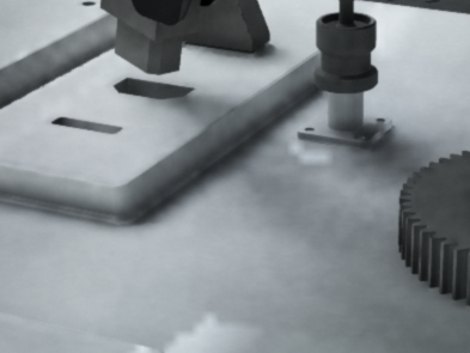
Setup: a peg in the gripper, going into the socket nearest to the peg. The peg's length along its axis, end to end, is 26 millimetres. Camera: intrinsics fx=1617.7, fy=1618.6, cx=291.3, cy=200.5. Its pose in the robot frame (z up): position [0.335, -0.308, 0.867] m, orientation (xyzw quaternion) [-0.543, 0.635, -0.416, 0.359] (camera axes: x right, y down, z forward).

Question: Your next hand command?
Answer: Swing the peg's top 7 deg left and 6 deg away from the camera, pivoting on its leading end. Move the peg 1.2 mm right and 1.3 mm toward the camera. Then guide it straight in.
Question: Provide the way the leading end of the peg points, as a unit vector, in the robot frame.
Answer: [0.10, 0.12, -0.99]
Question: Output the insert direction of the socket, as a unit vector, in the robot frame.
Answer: [0.00, 0.00, -1.00]
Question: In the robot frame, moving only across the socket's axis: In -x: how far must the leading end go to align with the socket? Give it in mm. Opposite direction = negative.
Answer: 1.3
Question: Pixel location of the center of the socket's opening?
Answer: (150, 89)
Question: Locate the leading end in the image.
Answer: (144, 60)
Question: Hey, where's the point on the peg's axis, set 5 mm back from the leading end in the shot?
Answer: (146, 40)
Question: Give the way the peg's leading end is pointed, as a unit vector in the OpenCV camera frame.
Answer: [-0.13, 0.87, 0.47]
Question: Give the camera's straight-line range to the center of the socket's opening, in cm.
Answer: 38.2 cm
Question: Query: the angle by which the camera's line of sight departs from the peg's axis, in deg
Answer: 66
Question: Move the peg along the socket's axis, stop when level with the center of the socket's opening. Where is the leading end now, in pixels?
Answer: (145, 87)
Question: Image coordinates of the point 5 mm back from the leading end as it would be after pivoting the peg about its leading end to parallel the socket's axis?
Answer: (143, 39)
